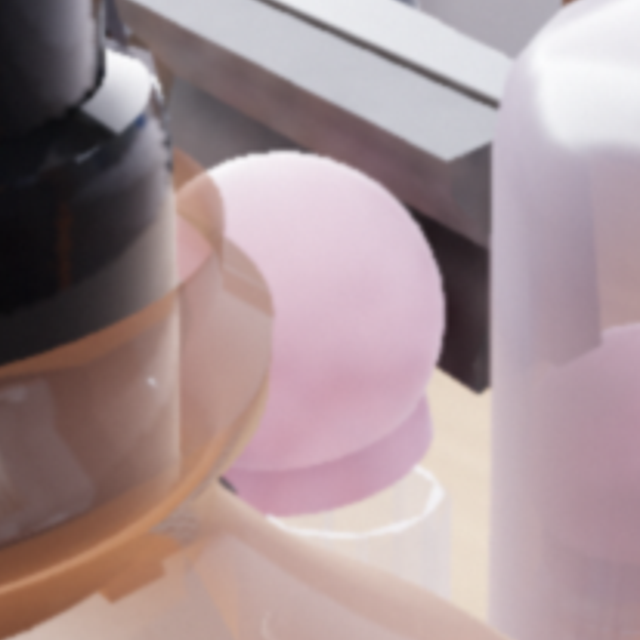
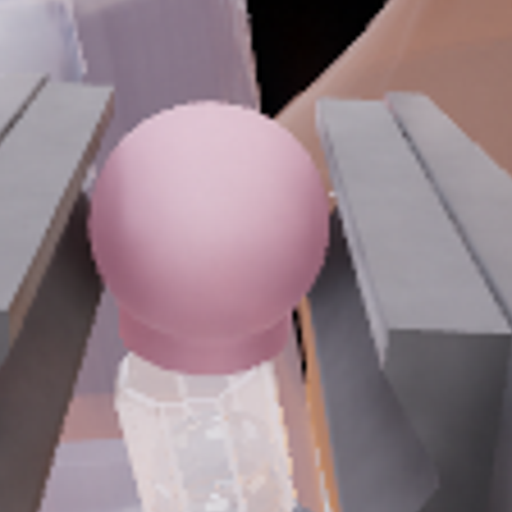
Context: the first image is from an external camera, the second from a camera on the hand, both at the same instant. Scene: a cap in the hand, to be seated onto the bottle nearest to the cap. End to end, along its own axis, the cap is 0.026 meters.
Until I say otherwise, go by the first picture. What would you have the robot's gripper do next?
Swing the cap's rear end 12 deg right and 6 deg to the far side, pivoting on its lower end. Move the cap 1.8 mm right and 1.1 mm to the far side. Then slide it straight on.
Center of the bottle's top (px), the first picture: (342, 491)
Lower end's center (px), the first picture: (320, 452)
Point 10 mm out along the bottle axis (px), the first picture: (340, 383)
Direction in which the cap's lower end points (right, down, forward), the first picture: [0.22, 0.82, 0.53]
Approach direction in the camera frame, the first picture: [0.01, 0.89, 0.46]
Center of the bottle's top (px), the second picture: (192, 360)
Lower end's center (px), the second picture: (204, 325)
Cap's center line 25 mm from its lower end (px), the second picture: (215, 117)
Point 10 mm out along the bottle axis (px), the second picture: (175, 284)
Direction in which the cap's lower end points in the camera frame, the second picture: [-0.06, 0.91, 0.41]
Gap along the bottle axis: 4.3 mm
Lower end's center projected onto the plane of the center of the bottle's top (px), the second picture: (210, 357)
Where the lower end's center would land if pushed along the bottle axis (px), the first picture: (321, 498)
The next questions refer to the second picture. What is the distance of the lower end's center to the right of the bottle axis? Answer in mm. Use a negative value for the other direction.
+2.1
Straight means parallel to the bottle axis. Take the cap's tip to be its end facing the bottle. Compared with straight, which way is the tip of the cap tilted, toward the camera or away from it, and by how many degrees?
Away from the camera, 3°
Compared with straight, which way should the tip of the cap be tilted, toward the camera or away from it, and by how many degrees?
Toward the camera, 3°
